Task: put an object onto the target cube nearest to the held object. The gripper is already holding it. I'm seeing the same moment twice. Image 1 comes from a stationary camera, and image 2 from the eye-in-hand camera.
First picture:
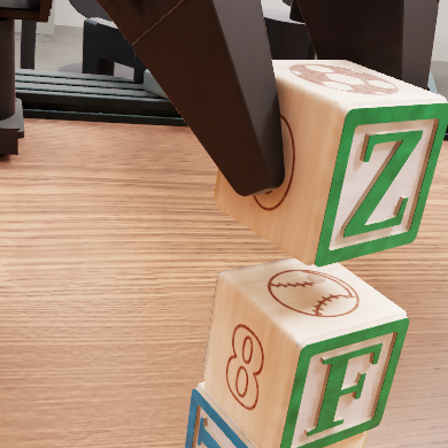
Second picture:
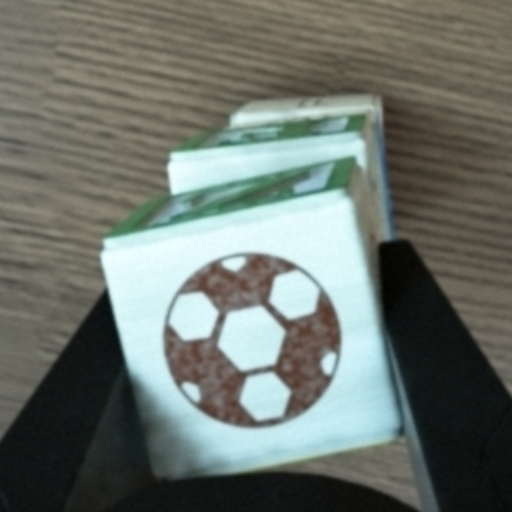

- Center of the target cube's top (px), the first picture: x=313, y=291
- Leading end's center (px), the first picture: x=314, y=225
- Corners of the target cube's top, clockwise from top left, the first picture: x=215, y=270, x=324, y=249, x=414, y=312, x=300, y=345
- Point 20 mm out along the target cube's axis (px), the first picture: x=331, y=202
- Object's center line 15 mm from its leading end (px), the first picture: x=328, y=154
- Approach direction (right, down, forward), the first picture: [-0.16, 0.88, 0.45]
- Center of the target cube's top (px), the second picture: x=277, y=241
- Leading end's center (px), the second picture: x=277, y=281
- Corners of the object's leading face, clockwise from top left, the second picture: x=148, y=199, x=360, y=153, x=407, y=363, x=196, y=407
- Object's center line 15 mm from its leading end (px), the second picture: x=265, y=308
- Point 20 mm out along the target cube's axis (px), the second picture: x=265, y=270
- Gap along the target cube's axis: 14 mm
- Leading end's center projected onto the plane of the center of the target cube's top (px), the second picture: x=285, y=260
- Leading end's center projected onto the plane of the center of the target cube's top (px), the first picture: x=302, y=285
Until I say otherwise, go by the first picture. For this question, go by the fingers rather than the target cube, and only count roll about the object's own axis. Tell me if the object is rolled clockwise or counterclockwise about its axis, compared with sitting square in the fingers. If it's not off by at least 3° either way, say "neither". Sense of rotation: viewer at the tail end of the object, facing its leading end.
Counterclockwise
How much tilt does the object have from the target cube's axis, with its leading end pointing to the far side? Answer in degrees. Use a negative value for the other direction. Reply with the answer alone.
-1
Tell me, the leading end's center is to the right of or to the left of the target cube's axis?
Left
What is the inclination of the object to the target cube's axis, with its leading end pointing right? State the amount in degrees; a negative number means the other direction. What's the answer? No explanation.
-1
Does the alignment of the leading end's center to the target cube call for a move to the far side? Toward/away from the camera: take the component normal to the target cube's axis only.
No
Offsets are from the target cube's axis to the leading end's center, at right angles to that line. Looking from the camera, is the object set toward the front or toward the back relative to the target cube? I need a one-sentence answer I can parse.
It is set toward the back.
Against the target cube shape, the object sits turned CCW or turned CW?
CCW
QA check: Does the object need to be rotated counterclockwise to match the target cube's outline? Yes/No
No
